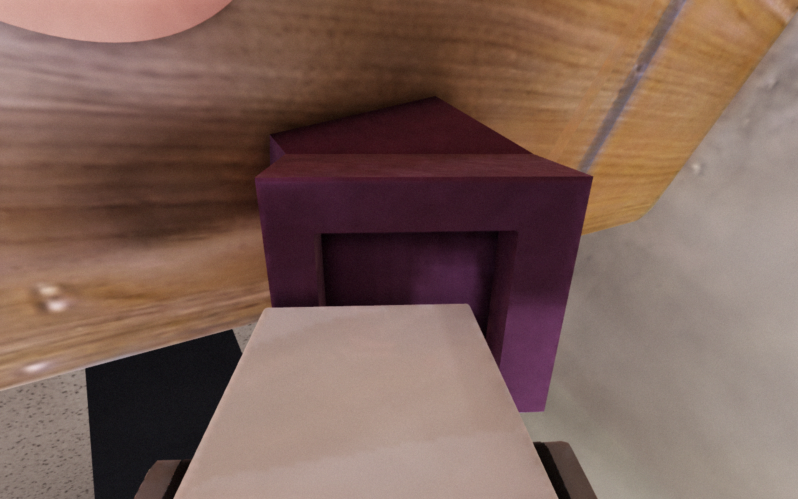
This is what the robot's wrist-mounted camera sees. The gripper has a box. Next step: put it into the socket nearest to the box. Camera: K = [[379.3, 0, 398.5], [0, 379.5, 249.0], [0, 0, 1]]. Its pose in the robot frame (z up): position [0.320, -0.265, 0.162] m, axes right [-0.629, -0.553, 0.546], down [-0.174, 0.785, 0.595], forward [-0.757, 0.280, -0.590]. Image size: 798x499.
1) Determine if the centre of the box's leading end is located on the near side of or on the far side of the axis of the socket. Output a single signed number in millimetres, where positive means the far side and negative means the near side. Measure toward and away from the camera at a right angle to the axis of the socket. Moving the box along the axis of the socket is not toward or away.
+12.6
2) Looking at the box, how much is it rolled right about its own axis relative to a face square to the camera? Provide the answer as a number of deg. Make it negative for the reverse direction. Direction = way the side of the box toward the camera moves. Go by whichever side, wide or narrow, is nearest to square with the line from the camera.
-1
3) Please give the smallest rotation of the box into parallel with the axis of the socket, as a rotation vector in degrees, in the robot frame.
[0, 0, 0]
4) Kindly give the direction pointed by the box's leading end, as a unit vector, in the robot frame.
[-0.58, -0.01, -0.81]
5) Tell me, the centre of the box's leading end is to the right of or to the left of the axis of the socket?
Left
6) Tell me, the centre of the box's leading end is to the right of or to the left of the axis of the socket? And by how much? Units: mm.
14.9 mm left
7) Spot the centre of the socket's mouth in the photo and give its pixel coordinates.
(415, 320)
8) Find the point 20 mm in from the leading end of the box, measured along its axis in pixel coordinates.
(369, 445)
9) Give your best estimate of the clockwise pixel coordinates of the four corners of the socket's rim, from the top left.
(313, 233), (518, 230), (496, 389), (325, 397)
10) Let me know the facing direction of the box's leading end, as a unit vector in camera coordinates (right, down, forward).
[-0.07, -0.39, 0.92]
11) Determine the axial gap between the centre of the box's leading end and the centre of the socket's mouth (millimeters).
10.4
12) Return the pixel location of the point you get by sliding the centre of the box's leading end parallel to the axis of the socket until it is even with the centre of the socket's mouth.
(369, 360)
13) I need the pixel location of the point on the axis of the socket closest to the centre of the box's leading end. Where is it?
(419, 341)
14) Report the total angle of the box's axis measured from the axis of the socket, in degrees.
1
